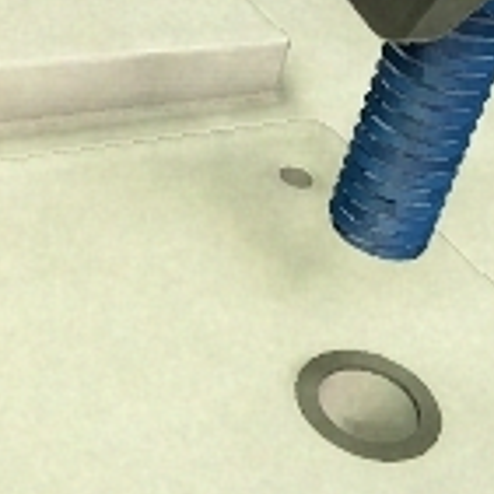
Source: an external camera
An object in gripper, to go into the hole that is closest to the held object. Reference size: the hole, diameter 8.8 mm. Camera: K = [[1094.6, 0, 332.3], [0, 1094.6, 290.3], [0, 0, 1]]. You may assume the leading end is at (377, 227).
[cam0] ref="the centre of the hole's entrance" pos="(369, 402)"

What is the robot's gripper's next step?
Shift the object 4.7 mm to the right and 1.3 mm toward the viewer. Then slide it straight in.
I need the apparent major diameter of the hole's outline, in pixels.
106
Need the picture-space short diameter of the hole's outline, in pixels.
71
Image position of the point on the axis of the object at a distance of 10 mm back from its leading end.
(420, 113)
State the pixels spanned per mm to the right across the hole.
12.1
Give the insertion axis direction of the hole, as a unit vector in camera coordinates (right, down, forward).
[-0.28, 0.75, 0.60]
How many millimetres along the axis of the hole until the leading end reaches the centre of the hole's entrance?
15.4 mm
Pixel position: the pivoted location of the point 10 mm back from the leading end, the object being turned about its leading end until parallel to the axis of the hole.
(420, 115)
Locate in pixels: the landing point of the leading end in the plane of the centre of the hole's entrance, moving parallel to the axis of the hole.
(321, 372)
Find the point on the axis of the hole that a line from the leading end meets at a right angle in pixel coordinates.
(431, 259)
